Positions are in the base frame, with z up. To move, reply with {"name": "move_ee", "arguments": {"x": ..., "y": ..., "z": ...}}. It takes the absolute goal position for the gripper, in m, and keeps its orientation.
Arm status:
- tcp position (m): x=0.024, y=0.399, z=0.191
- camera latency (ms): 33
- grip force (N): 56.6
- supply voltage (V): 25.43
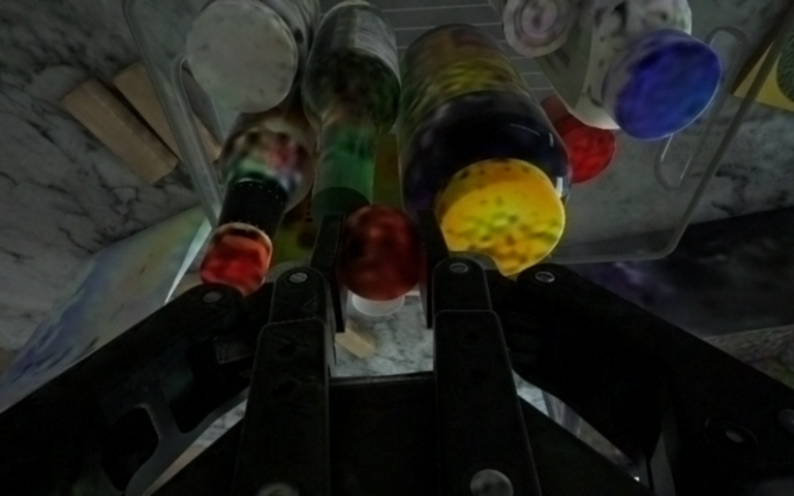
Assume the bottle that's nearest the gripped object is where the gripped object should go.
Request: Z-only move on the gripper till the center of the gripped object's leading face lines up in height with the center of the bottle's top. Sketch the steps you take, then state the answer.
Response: Now at x=0.024, y=0.399, z=0.191
Move by x=0.000, y=0.000, z=-0.010
x: 0.024 + 0.000 = 0.024
y: 0.399 + 0.000 = 0.399
z: 0.191 - 0.010 = 0.181
Final answer: {"name": "move_ee", "arguments": {"x": 0.024, "y": 0.399, "z": 0.181}}
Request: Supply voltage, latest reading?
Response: 25.43 V
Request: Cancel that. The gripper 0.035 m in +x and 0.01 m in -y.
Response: {"name": "move_ee", "arguments": {"x": 0.059, "y": 0.389, "z": 0.191}}
